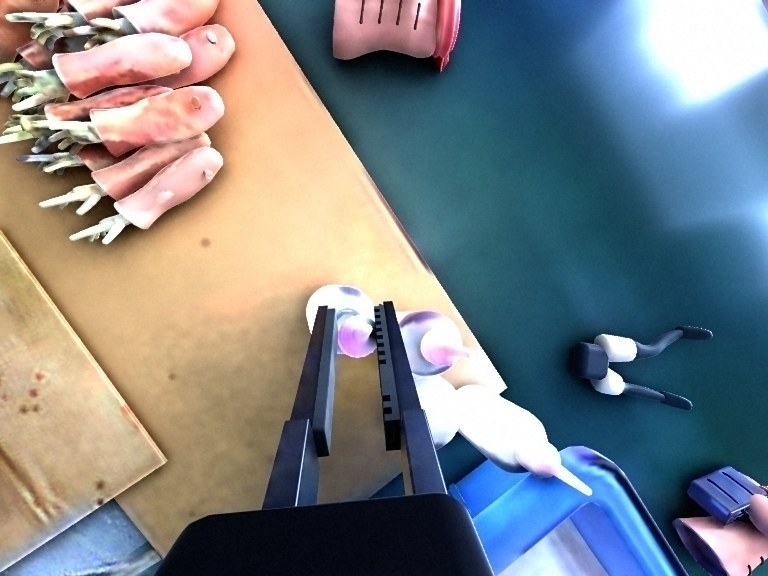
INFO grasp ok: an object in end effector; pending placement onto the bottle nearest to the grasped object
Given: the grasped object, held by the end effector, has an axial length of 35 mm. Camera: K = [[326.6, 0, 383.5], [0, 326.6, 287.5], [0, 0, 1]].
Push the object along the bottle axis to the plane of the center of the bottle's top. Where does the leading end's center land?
(356,335)
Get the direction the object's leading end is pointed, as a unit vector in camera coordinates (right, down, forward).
[-0.17, 0.23, 0.96]
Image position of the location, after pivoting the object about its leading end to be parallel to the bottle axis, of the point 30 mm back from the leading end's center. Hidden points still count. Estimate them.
(362,351)
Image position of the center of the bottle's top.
(347,325)
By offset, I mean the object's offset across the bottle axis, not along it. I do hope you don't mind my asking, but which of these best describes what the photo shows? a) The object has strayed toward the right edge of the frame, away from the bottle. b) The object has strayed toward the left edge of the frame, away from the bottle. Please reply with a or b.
a
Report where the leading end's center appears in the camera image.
(356,337)
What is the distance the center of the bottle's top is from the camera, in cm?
14.3 cm
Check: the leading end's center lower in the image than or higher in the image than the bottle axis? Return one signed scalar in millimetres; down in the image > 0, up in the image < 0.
5
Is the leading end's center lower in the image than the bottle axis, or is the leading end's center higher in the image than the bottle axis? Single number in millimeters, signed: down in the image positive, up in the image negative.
5
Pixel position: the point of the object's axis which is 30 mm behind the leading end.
(364,329)
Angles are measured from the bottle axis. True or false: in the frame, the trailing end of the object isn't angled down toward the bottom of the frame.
True
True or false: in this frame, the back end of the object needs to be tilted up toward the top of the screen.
False
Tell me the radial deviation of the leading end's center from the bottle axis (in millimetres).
6 mm
